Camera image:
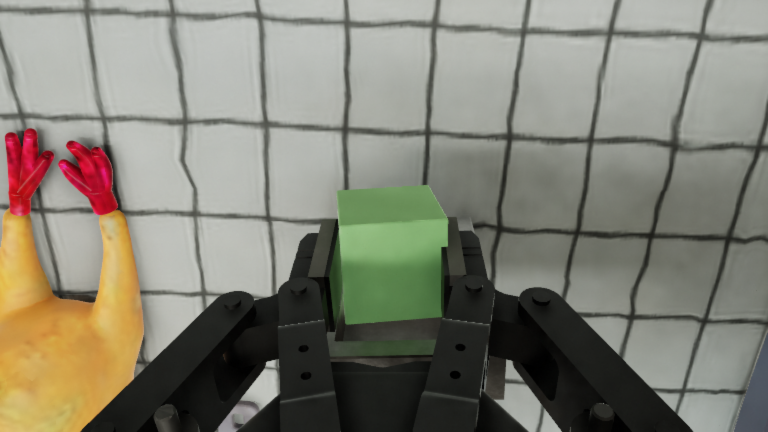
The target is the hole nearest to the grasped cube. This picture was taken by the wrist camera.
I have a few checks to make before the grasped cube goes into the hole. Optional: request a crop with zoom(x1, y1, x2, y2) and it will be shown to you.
zoom(310, 180, 530, 400)
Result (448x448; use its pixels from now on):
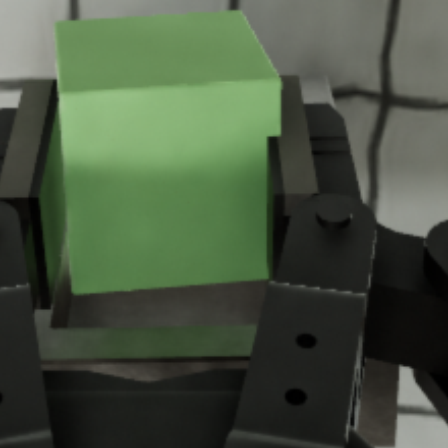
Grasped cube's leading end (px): [164, 234]
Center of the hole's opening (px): [164, 259]
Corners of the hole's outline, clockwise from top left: [70, 205], [262, 200], [276, 324], [49, 329]
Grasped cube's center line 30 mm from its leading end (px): [159, 78]
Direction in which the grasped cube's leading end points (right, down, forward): [0.03, 0.94, 0.35]
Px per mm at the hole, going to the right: 5.4
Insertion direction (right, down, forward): [0.04, 0.91, 0.41]
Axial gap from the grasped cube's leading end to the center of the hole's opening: 8 mm
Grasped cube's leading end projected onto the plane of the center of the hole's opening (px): [166, 271]
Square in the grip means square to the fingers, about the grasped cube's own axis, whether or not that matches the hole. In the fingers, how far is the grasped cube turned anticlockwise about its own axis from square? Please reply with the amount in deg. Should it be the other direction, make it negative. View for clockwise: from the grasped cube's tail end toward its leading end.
8
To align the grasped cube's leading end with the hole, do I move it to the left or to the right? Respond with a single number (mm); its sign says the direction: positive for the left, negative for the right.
0
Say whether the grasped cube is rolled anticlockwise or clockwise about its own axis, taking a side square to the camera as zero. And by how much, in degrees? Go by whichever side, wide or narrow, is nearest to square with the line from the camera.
Anticlockwise, 5°
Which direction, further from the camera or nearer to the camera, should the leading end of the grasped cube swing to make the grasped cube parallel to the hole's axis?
Further
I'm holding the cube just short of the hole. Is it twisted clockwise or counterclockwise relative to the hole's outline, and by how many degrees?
Counterclockwise, 7 degrees.
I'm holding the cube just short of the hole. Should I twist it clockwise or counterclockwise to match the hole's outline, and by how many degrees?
Clockwise, 7 degrees.
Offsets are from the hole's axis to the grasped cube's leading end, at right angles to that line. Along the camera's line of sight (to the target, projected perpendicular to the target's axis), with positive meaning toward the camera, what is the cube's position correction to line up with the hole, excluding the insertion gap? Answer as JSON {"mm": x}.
{"mm": -4}
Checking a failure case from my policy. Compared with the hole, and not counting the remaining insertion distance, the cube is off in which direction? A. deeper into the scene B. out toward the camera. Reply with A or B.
B
